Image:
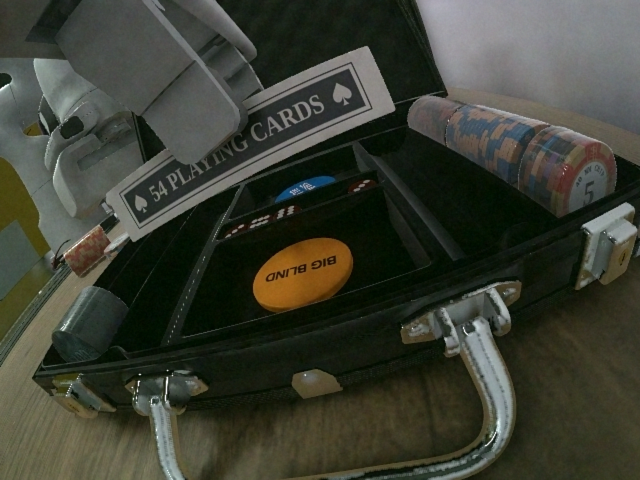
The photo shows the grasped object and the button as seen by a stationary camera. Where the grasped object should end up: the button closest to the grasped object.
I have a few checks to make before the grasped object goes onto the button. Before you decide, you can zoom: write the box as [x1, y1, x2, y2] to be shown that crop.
[80, 70, 450, 440]
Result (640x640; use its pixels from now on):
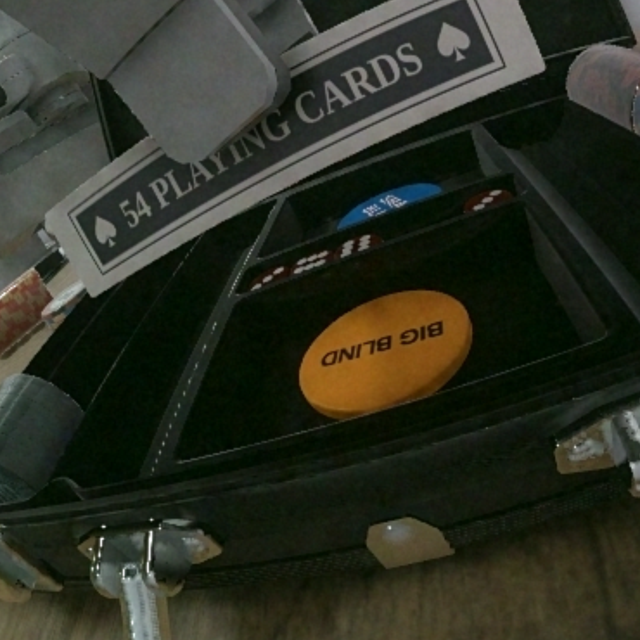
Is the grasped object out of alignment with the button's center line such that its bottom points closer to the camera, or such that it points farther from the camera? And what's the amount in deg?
Closer, 8 degrees
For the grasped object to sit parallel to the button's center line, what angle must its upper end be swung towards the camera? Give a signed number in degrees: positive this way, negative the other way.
8
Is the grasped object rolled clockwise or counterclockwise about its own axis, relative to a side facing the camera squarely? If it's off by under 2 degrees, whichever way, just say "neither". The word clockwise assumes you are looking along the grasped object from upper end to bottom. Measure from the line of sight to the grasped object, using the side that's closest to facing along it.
Clockwise
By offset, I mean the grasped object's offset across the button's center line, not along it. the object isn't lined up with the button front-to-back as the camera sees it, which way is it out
forward, toward the camera
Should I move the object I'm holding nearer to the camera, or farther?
I should move it farther.
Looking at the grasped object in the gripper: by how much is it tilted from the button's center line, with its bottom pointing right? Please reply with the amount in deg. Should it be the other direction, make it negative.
3
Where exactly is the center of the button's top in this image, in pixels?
(380, 342)
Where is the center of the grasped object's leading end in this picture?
(316, 159)
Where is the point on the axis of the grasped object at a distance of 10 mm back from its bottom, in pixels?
(295, 118)
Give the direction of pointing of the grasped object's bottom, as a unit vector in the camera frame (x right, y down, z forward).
[0.42, 0.83, 0.37]
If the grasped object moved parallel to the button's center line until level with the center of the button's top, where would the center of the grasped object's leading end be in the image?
(400, 344)
